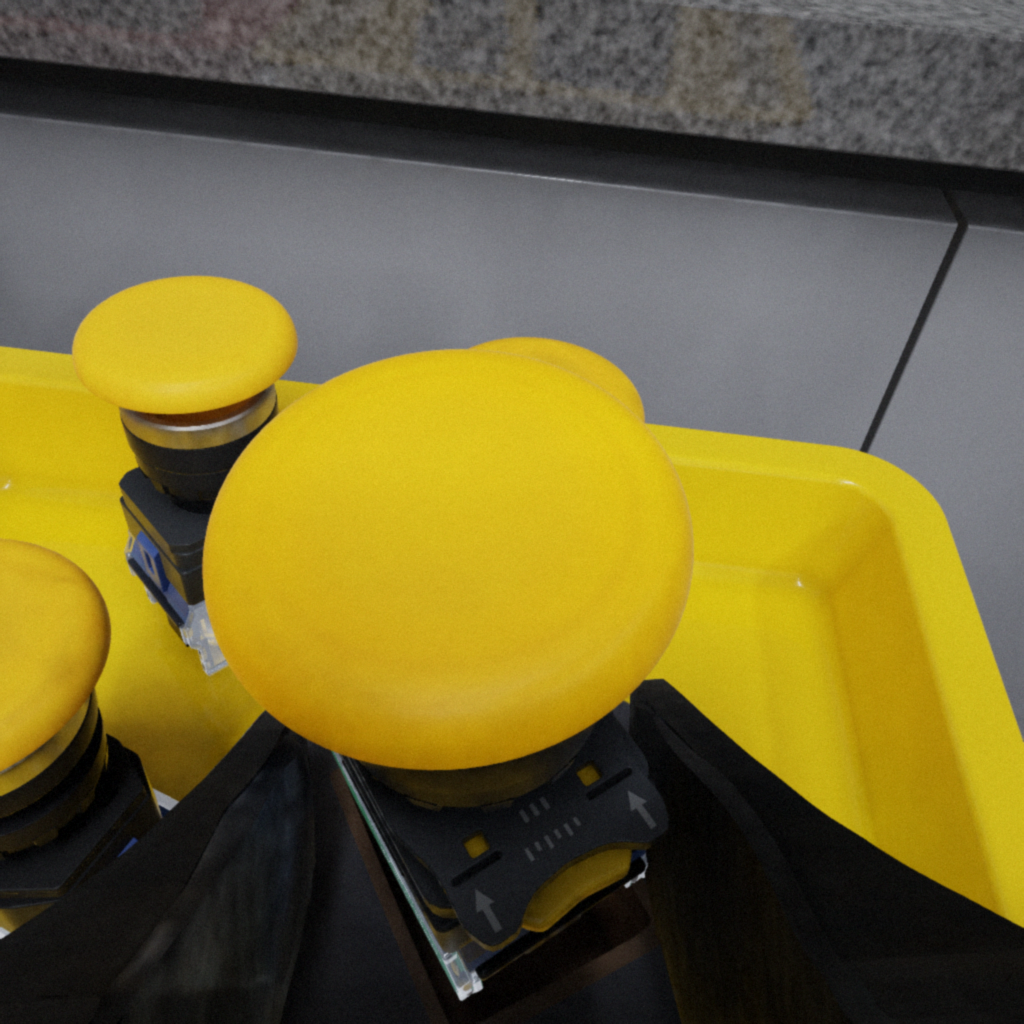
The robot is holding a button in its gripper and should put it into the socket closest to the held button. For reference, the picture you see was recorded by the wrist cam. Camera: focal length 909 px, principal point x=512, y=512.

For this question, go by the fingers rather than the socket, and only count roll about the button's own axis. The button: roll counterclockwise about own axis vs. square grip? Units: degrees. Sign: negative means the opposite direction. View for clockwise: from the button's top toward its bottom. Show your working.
Across its bottom, its midline runs from x=402, y=890 to x=575, y=781
Square in the fingers, that would run from x=391, y=841 to x=592, y=826
So it's rolled about 28° counterclockwise
Answer: 28
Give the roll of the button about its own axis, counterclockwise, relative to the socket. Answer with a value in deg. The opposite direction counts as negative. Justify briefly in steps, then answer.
Across its bottom, its midline runs from x=402, y=890 to x=575, y=781
Matched to the socket, that would run from x=399, y=883 to x=579, y=787
So it's rolled about 4° counterclockwise
Answer: 4
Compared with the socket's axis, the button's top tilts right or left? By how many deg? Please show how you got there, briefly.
Bottom at x=491, y=834
50 mm back along its center line: x=466, y=661
If it were straight, that would be at x=519, y=601
The difference has a component of 44.5 px left
At about 10.23 px/mm, that's 44.5 / 10.23 = 4.3 mm
Its top leans asin(4.3 / 50) = 5° that way, so its bottom points right
Answer: left, 5 degrees
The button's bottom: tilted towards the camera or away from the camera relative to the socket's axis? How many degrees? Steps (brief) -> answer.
Bottom at x=491, y=834
50 mm back along its center line: x=466, y=661
If it were straight, that would be at x=519, y=601
The difference has a component of 60.4 px towards the camera
At about 8.11 px/mm, that's 60.4 / 8.11 = 7.4 mm
Its top leans asin(7.4 / 50) = 9° that way, so its bottom points away from the camera
Answer: away, 9 degrees
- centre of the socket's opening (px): x=492, y=849
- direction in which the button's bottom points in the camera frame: [0.03, 0.61, 0.79]
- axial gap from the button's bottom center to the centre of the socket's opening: 4.7 mm
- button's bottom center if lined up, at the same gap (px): x=494, y=833
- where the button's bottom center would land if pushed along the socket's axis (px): x=490, y=849
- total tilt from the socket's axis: 10 degrees
